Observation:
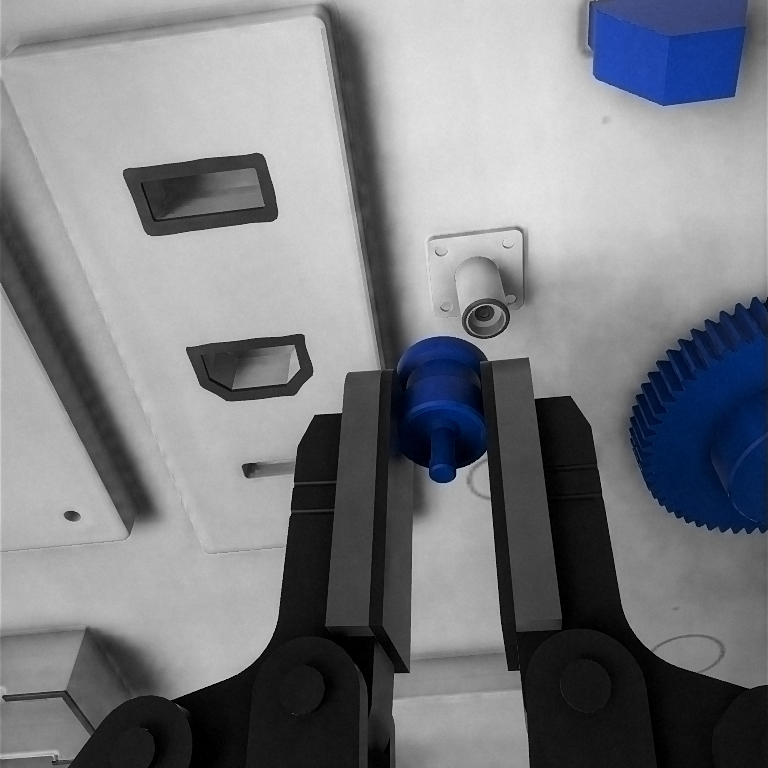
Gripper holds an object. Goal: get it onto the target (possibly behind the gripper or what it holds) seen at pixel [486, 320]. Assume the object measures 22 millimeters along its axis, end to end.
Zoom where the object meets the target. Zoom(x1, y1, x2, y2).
zoom(290, 230, 560, 500)
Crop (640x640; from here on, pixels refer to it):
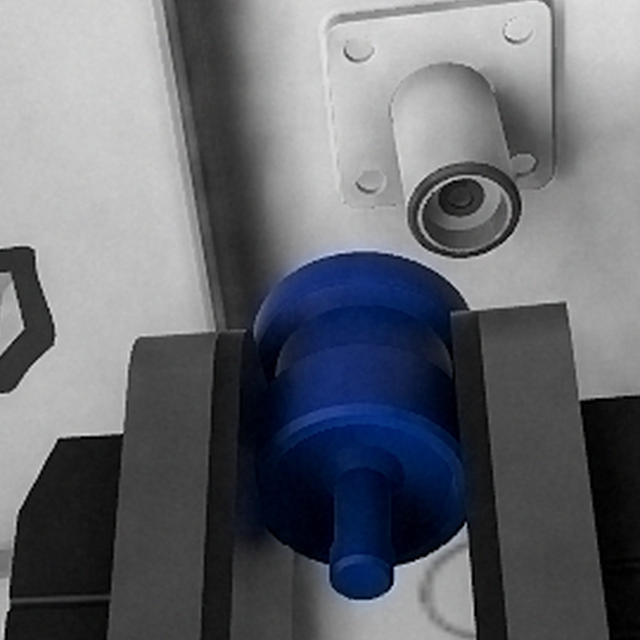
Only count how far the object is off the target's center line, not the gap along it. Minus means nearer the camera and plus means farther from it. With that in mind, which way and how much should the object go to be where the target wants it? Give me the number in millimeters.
+3.6 mm
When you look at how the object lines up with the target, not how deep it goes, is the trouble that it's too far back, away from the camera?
No
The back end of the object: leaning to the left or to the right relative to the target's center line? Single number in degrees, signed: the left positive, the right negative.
+5
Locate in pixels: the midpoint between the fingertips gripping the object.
[367, 496]
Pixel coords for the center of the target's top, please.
[464, 214]
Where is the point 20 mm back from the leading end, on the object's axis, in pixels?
[362, 554]
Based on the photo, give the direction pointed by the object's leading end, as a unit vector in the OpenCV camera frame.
[0.07, -0.63, 0.77]
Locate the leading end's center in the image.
[364, 337]
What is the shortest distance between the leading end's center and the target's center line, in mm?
8.9 mm
